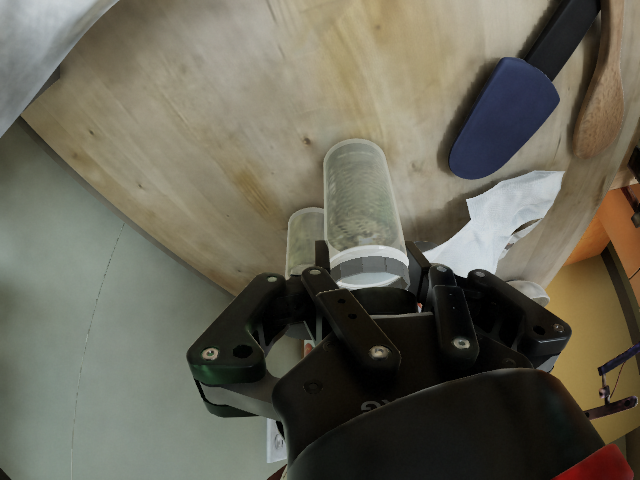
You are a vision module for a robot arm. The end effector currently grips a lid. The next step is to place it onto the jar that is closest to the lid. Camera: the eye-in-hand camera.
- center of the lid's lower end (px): [370, 307]
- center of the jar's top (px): [368, 290]
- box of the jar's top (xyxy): [328, 271, 409, 305]
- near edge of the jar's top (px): [366, 271]
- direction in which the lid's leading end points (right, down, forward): [-0.01, -0.81, 0.58]
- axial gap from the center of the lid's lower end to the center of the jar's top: 8.2 mm
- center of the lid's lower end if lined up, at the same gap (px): [370, 304]
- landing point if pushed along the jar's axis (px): [368, 293]
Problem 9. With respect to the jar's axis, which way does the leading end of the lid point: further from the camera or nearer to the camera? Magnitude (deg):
further, 1.1 degrees
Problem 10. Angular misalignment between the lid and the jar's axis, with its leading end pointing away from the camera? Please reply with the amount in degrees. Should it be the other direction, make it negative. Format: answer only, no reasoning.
1.1
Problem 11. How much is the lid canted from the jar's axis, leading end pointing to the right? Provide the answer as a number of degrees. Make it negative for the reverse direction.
0.1
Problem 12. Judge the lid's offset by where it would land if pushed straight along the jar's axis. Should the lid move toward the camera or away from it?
toward
